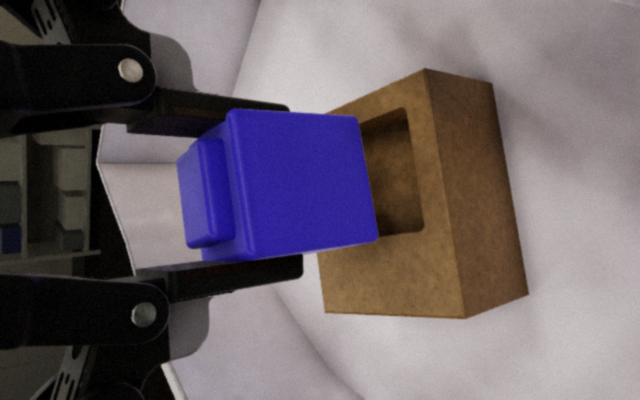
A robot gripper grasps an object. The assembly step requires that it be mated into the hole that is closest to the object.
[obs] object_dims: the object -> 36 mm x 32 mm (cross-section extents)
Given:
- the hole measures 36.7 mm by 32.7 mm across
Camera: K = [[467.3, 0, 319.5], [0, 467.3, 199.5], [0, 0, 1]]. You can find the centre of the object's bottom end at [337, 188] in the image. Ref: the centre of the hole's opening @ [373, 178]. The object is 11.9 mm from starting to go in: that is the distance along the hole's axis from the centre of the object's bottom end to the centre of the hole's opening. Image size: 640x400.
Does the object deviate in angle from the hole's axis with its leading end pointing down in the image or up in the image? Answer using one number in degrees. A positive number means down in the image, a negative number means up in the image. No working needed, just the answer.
-0.6
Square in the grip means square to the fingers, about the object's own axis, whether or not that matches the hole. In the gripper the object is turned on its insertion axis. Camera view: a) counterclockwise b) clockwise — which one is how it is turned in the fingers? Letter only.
a
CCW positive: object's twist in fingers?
+6.6°
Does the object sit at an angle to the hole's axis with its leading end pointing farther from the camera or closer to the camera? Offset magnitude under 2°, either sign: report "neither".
Closer
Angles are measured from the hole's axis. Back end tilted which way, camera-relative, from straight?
Away from the camera.
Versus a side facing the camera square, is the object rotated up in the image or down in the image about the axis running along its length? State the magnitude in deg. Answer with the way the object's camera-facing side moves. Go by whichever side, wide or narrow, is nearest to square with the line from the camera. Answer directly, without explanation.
10.6° up
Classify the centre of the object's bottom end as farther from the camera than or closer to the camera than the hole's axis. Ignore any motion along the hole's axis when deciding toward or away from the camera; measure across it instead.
Farther
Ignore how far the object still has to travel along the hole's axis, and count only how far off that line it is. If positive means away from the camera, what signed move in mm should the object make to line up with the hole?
-4.1 mm
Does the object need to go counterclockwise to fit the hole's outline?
No
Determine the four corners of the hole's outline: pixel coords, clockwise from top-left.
[331, 134], [405, 105], [425, 230], [346, 241]
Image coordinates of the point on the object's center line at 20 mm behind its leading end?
[280, 191]
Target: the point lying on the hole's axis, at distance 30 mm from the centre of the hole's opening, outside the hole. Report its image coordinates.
[298, 180]
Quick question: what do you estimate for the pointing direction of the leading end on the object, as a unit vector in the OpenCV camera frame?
[0.82, -0.06, 0.57]
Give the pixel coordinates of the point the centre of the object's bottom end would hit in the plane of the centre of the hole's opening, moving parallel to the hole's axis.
[364, 187]
